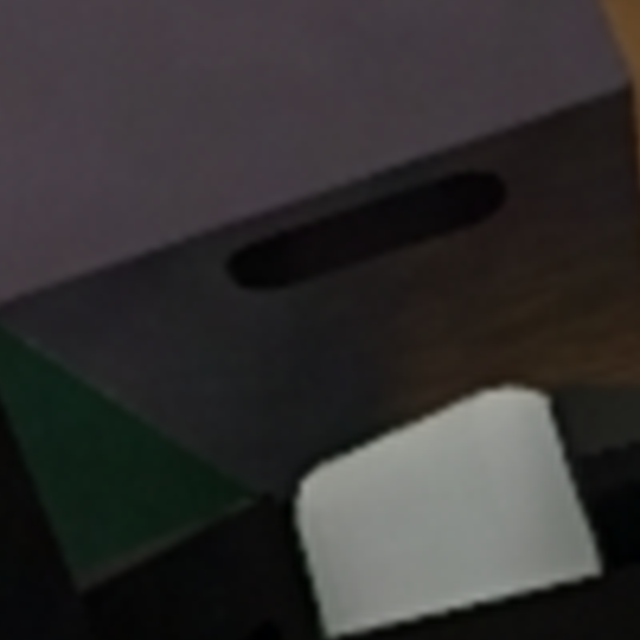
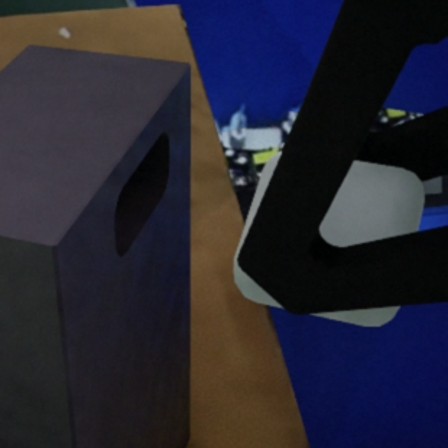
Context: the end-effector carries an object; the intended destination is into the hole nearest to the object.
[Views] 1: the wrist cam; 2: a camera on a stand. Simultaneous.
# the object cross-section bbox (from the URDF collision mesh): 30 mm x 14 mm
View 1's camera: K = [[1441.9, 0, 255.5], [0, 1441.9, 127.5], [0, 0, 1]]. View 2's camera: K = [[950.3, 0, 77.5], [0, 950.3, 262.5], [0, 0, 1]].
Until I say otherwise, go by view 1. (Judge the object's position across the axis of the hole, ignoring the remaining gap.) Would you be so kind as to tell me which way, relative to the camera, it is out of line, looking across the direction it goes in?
Away from the camera
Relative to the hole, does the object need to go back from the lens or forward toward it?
Forward toward the lens, 1.8 mm.
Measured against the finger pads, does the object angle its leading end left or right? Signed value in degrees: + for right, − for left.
-3
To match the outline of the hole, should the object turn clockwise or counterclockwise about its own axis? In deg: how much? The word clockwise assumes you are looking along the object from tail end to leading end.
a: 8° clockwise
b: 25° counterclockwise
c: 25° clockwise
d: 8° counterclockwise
c
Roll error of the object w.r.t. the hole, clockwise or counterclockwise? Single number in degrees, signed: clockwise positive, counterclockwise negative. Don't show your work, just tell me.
-25
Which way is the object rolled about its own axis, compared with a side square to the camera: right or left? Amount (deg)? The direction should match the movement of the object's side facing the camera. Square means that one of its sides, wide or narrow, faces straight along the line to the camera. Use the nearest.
left, 30°
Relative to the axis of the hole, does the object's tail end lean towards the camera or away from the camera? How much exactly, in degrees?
away, 1°
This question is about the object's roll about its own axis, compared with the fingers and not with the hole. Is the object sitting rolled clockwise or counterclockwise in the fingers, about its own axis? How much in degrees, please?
counterclockwise, 23°
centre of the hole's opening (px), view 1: (366, 233)
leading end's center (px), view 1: (418, 428)
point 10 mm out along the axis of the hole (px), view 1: (392, 318)
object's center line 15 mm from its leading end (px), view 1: (463, 576)
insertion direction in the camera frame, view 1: [-0.23, -0.85, 0.47]
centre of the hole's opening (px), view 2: (143, 192)
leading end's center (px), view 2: (248, 220)
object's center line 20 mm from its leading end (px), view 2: (356, 240)
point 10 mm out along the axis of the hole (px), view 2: (192, 200)
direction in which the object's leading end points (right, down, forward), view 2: [-0.92, -0.20, 0.34]
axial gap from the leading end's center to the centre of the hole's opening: 21.4 mm
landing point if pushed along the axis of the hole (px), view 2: (142, 202)
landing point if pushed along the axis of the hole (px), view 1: (362, 241)
